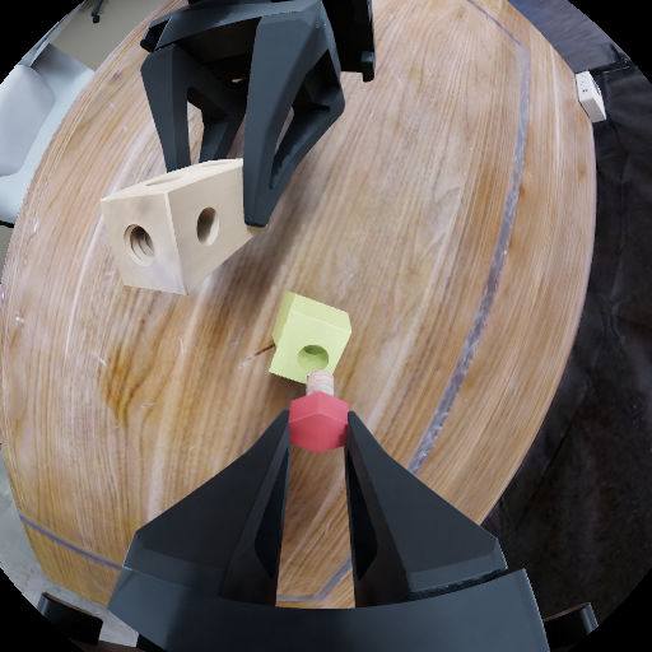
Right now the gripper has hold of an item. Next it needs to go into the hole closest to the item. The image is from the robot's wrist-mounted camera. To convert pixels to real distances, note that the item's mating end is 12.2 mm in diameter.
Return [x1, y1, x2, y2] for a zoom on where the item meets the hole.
[250, 310, 390, 450]
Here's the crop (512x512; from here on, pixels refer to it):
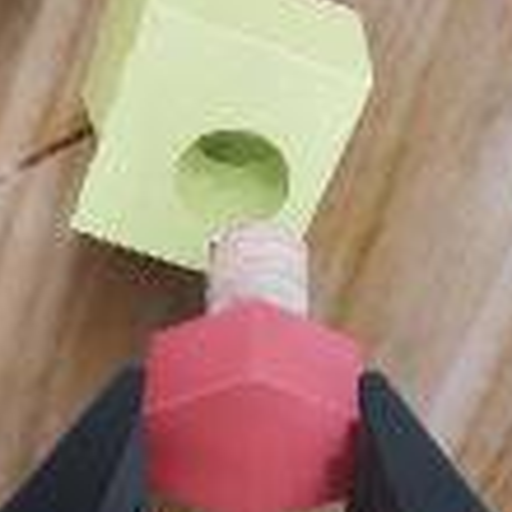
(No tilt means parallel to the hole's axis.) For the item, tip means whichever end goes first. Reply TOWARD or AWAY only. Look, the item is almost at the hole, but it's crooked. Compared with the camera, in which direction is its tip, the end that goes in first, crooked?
TOWARD
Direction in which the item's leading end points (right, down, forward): [0.00, -0.51, 0.86]
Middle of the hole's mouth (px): [232, 180]
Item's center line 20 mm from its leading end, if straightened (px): [255, 347]
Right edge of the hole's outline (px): [290, 184]
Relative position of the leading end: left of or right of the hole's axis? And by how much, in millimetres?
4.0 mm right
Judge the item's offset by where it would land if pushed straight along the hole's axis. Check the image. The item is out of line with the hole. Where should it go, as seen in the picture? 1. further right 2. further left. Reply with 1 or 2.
2
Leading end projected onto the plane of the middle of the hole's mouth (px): [260, 179]
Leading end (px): [258, 250]
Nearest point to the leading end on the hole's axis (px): [226, 251]
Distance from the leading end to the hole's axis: 4.0 mm
